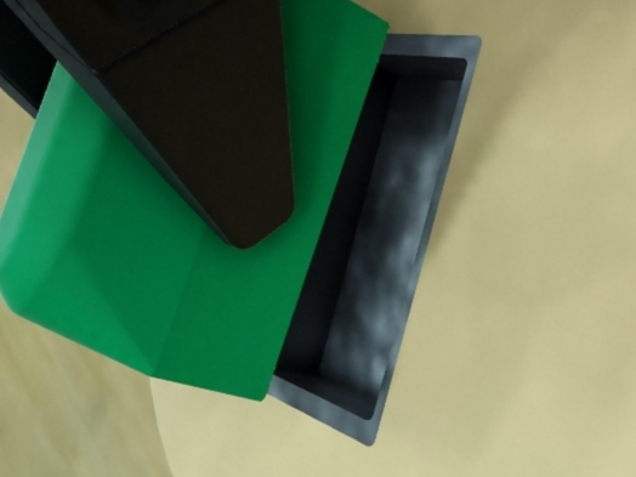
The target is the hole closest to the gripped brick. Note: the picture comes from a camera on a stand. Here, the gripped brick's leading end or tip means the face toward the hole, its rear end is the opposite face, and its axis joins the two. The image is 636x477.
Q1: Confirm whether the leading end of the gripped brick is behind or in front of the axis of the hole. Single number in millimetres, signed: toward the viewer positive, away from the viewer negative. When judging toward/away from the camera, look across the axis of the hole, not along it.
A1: -0.4

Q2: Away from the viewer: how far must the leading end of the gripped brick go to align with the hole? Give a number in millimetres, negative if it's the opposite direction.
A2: -0.4

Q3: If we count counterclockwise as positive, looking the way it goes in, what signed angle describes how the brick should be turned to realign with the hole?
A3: -2.0°

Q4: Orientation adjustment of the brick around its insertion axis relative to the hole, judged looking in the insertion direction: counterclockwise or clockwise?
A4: clockwise

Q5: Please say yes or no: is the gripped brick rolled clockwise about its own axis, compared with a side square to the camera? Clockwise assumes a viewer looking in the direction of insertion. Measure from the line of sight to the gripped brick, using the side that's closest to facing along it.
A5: No

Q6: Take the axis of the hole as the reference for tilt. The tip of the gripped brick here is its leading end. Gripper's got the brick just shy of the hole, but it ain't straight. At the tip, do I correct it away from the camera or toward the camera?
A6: Away

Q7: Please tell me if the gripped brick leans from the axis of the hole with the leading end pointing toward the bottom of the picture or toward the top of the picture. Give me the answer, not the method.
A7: Down
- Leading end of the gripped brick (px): (283, 202)
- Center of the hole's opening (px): (358, 224)
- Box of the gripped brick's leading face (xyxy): [189, 21, 392, 404]
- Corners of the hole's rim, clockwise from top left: (346, 52), (469, 58), (371, 422), (261, 368)
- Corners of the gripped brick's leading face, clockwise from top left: (300, 38), (392, 21), (263, 404), (189, 360)
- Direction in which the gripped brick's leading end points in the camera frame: [0.75, 0.29, 0.59]
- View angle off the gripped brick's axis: 63.8°
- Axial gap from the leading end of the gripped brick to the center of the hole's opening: 17.6 mm
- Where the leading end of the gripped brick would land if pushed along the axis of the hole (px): (357, 222)
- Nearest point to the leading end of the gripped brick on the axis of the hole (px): (284, 204)
